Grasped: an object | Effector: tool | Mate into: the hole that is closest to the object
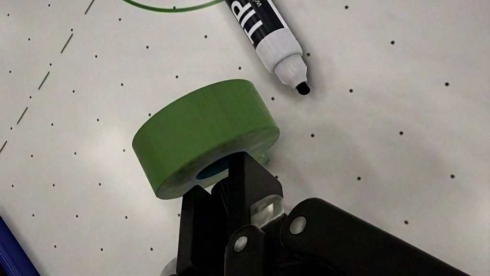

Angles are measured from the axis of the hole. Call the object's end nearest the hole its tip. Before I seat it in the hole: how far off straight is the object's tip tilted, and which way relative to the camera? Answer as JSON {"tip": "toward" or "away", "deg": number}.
{"tip": "away", "deg": 17.4}
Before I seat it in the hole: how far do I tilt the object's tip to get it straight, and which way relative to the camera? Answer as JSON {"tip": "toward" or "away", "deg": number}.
{"tip": "toward", "deg": 17.4}
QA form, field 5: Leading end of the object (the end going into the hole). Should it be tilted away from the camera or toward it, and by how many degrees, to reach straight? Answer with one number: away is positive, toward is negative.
-17.4°
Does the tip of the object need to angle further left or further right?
Further left
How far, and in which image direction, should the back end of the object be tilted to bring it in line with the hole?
6.6° to the right
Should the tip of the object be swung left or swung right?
It should be swung left.
